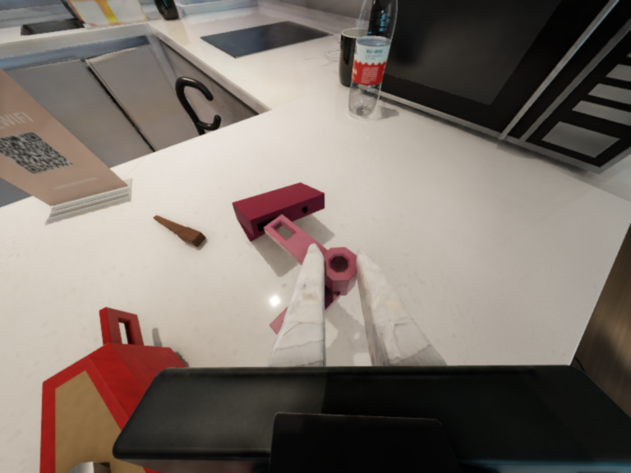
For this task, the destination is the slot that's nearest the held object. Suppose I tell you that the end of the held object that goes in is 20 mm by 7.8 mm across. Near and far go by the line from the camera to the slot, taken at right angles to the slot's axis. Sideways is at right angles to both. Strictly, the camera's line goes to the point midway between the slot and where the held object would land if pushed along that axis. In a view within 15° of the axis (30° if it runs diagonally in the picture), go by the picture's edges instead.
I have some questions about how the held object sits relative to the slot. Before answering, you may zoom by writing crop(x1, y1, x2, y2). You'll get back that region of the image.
crop(230, 170, 340, 280)
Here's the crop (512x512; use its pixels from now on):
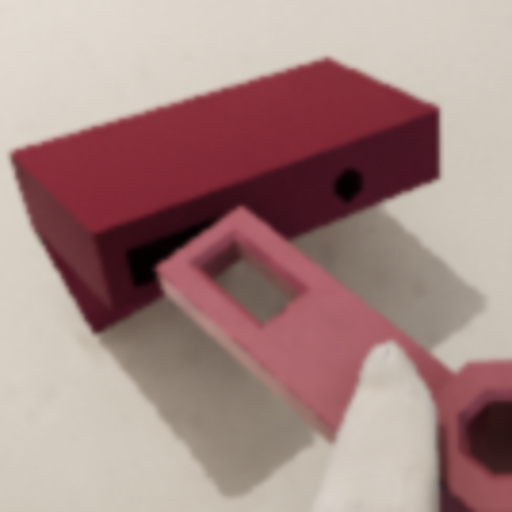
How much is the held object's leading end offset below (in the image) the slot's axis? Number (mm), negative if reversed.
-3.6
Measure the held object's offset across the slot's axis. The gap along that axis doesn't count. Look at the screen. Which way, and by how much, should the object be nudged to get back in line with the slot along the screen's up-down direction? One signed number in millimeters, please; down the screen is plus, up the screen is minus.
+3.6 mm
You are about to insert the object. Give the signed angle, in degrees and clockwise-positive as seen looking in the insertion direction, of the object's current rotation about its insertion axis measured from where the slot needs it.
-14°
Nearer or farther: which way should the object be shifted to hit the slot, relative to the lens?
Farther
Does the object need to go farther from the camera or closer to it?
Farther from the camera, by 9.8 mm.
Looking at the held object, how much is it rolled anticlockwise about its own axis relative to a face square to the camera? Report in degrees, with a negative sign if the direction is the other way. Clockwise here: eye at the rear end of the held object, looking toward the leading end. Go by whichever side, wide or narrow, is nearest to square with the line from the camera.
-19
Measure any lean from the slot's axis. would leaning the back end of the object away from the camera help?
no
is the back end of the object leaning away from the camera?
yes
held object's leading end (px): (203, 249)
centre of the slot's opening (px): (177, 251)
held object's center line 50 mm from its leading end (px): (396, 412)
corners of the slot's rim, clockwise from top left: (125, 251), (220, 215), (226, 252), (134, 288)
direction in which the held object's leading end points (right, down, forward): [-0.71, -0.55, 0.45]
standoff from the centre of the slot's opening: 18.4 mm
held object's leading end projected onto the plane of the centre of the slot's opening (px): (158, 211)
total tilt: 14°
